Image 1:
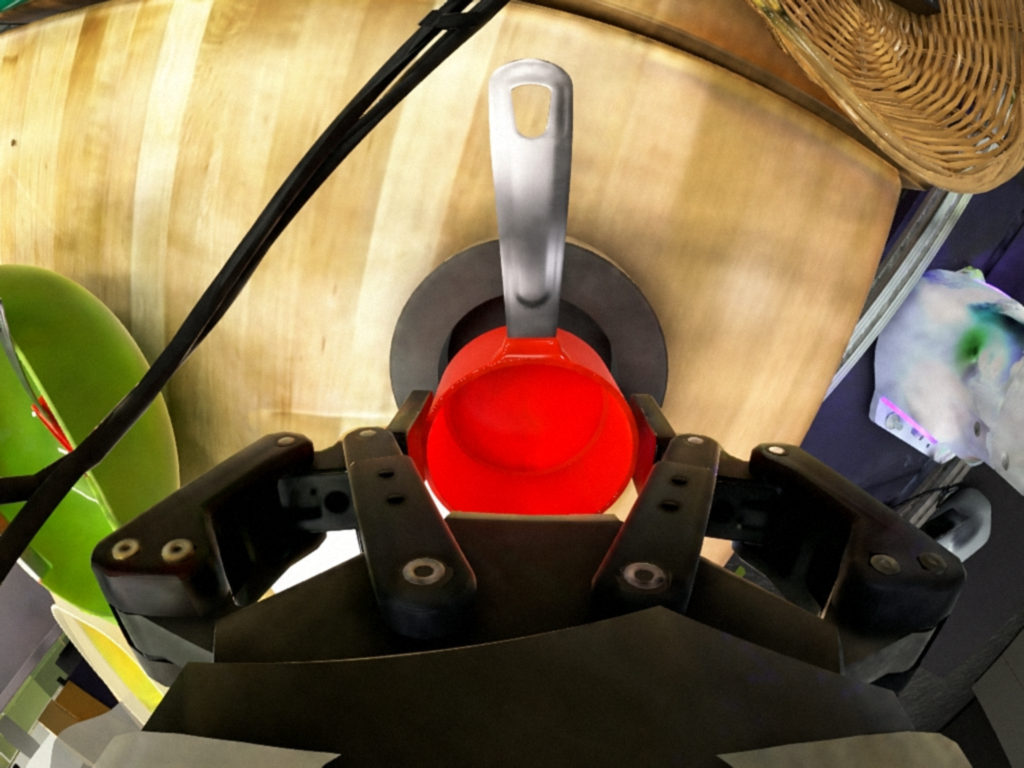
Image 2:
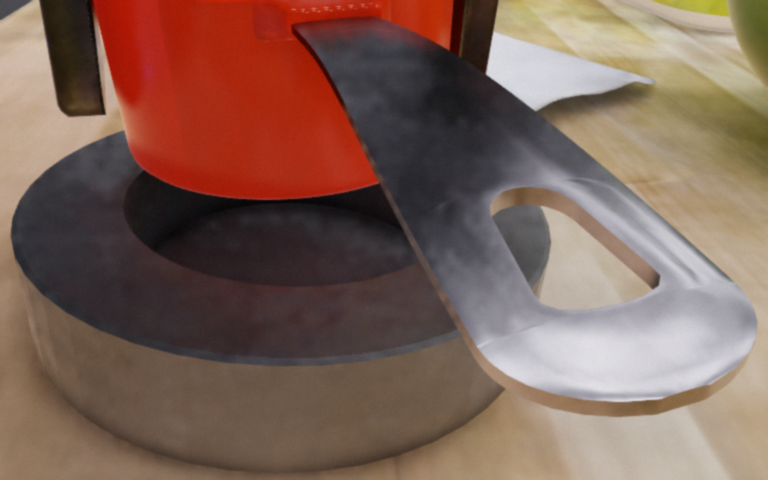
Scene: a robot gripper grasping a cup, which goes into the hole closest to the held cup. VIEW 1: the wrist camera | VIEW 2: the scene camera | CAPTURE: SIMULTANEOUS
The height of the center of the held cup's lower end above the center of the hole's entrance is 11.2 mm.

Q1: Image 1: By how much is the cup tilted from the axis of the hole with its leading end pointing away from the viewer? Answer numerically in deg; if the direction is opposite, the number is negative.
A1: -1
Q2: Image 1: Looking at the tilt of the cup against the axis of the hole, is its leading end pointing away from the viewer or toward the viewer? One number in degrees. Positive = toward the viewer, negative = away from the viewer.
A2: +1
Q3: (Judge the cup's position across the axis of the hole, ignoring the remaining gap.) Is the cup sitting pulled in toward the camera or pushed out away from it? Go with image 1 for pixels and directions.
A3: Pushed out away from the camera, 4.3 mm.
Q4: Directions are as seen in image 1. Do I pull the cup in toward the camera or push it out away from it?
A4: Pull it in toward the camera, 4.3 mm.
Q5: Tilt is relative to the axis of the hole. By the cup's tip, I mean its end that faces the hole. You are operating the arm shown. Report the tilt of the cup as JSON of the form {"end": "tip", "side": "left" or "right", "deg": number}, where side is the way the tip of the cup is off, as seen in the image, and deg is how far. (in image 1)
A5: {"end": "tip", "side": "left", "deg": 5}
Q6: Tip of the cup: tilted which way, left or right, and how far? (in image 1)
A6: 5° to the left
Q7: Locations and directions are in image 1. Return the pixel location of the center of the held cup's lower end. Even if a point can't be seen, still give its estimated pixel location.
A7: (526, 406)
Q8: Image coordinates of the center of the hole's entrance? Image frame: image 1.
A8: (527, 381)
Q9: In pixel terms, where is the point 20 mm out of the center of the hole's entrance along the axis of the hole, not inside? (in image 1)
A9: (524, 406)
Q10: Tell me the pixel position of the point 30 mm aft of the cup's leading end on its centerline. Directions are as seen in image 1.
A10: (530, 456)
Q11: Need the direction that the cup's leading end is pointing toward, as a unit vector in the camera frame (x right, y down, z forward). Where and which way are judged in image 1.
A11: [-0.01, -0.43, 0.90]
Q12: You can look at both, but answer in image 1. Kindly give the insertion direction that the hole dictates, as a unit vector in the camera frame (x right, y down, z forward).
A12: [0.07, -0.40, 0.91]
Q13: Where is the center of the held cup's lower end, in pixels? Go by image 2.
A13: (290, 134)
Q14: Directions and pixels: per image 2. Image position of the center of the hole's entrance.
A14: (295, 195)
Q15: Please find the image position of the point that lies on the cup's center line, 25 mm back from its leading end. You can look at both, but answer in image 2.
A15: (279, 2)
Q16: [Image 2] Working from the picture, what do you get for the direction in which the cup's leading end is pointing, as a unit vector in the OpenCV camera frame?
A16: [0.00, 0.86, 0.50]
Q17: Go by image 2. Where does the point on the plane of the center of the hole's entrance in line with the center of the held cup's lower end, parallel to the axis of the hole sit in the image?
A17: (289, 185)
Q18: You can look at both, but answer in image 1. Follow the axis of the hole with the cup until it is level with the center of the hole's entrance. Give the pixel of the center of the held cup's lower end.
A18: (527, 392)
